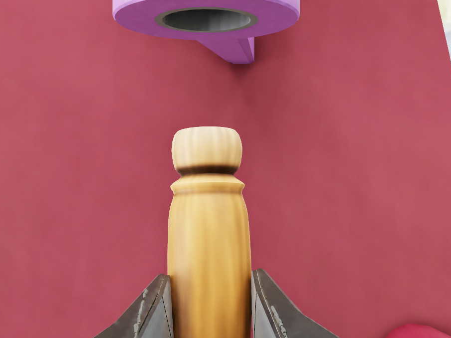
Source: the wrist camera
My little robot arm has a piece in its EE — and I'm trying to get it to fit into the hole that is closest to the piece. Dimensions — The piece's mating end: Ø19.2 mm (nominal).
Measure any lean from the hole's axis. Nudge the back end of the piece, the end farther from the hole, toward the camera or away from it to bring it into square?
Away from it
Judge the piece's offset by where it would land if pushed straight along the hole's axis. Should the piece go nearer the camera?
No
